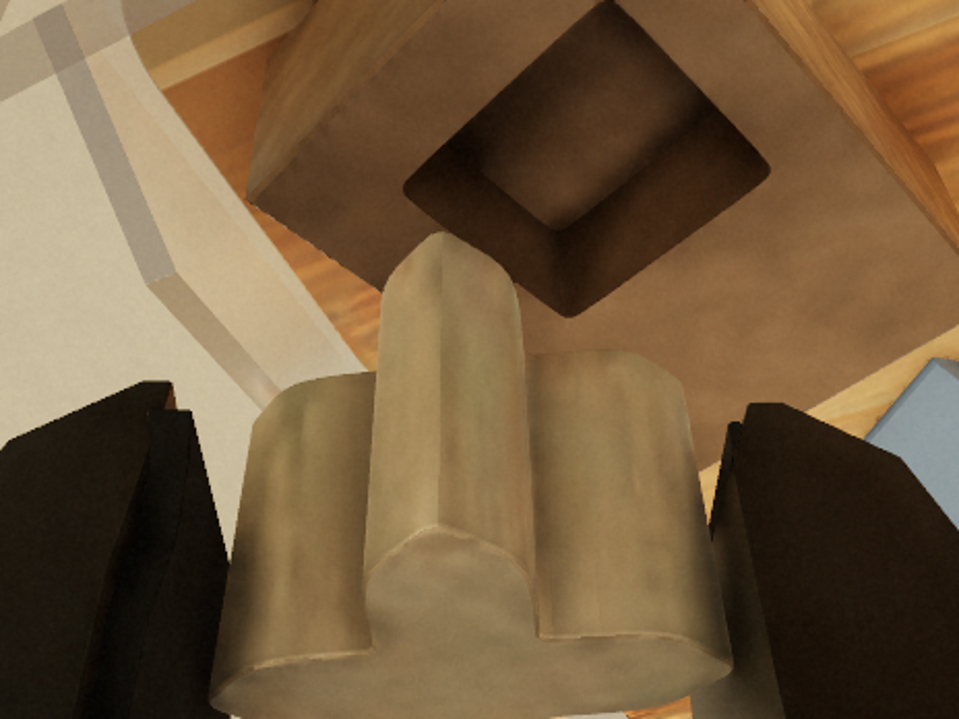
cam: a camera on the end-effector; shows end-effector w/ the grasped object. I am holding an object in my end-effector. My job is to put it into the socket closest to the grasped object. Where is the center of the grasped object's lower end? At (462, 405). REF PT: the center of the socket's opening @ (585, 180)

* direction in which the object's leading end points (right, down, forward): [0.00, -0.78, 0.63]
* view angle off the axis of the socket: 37°
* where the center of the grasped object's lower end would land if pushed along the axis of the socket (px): (454, 181)
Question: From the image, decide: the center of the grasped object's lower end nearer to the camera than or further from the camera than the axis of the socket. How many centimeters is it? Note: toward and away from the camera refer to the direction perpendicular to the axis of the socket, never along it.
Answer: 0.18 cm nearer
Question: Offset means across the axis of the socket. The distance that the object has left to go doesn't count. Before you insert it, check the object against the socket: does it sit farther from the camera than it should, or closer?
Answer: Closer
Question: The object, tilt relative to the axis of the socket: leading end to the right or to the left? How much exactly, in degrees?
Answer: 1° right
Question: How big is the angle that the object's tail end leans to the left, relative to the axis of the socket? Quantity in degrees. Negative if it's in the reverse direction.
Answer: 1
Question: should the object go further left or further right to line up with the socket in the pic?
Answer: further right
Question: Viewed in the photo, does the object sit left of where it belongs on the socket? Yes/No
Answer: Yes
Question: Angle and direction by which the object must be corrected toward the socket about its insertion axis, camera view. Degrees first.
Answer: 6° clockwise
